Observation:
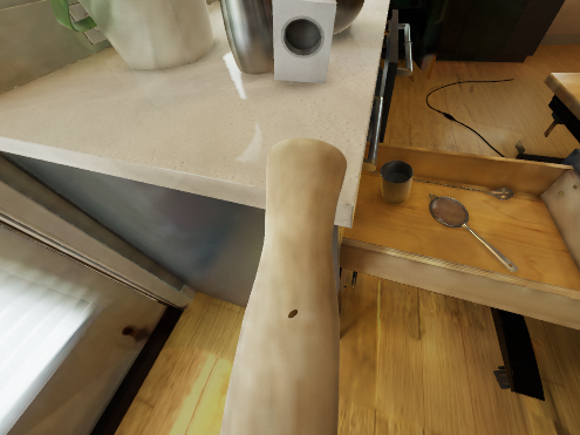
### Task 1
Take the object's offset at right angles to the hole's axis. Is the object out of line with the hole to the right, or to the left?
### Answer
right
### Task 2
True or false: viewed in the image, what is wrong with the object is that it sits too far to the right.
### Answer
True
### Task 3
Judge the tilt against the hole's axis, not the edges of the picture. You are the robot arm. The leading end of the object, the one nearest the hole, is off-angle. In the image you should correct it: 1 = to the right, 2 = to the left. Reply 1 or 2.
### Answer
2
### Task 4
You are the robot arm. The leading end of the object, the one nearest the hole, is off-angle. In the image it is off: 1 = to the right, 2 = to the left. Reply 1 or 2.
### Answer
1
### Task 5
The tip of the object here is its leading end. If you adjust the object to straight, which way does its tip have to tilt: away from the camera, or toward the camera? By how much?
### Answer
Away from the camera, 16 degrees
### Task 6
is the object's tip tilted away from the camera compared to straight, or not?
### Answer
no
